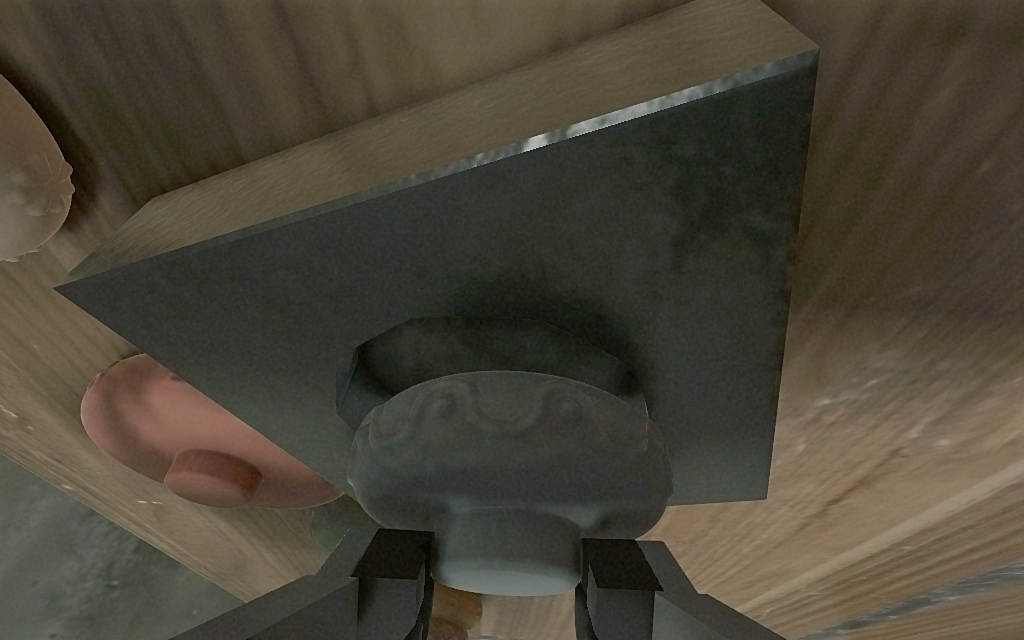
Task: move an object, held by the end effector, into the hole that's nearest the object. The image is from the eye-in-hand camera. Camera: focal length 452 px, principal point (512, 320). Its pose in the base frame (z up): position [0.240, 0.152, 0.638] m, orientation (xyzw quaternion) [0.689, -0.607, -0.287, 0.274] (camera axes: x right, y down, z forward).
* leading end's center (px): (512, 438)
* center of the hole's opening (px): (489, 421)
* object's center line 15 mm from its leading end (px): (508, 512)
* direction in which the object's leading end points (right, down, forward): [0.05, -0.77, 0.64]
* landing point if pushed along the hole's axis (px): (513, 424)
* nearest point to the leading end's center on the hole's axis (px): (488, 434)

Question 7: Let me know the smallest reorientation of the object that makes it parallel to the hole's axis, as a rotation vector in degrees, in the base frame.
[-1, 4, 0]

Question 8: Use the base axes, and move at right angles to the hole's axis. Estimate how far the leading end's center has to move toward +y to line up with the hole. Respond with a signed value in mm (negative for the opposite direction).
5.1

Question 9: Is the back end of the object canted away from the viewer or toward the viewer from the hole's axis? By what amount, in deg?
away, 4 degrees

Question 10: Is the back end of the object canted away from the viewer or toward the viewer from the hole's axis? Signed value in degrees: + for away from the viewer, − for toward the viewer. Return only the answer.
4

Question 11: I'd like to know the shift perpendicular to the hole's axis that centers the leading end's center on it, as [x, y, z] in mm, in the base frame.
[0.3, 5.1, 0.0]

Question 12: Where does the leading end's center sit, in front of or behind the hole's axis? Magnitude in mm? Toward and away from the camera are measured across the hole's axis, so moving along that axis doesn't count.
behind, 0.5 mm

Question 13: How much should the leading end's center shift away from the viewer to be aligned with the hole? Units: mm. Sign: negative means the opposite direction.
-0.5
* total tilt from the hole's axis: 4 degrees
